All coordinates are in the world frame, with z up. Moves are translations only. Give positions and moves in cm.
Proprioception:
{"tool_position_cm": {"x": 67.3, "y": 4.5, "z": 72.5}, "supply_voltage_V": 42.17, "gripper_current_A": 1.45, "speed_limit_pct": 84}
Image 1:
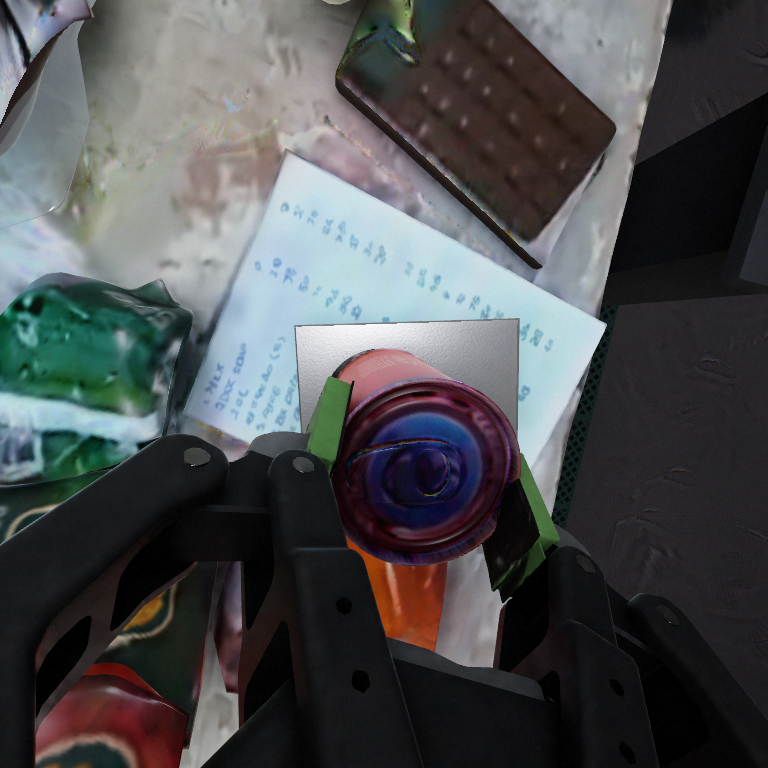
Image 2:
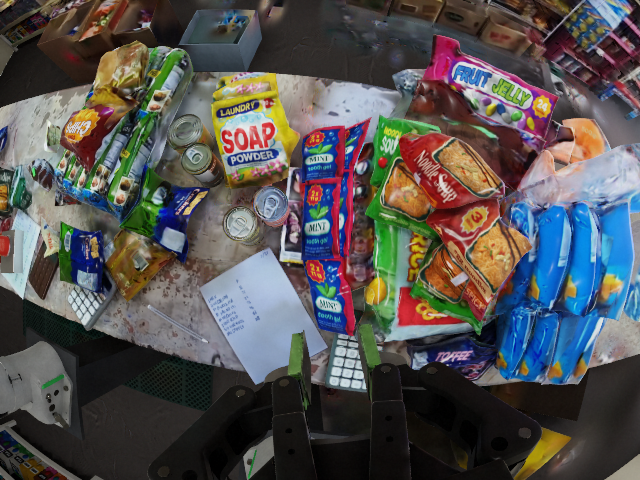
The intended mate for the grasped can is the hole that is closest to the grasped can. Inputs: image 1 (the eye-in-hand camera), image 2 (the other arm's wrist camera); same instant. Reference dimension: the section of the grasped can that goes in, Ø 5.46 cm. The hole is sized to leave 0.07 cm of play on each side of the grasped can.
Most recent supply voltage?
42.17 V
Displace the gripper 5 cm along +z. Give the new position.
{"x": 67.3, "y": 4.5, "z": 77.5}
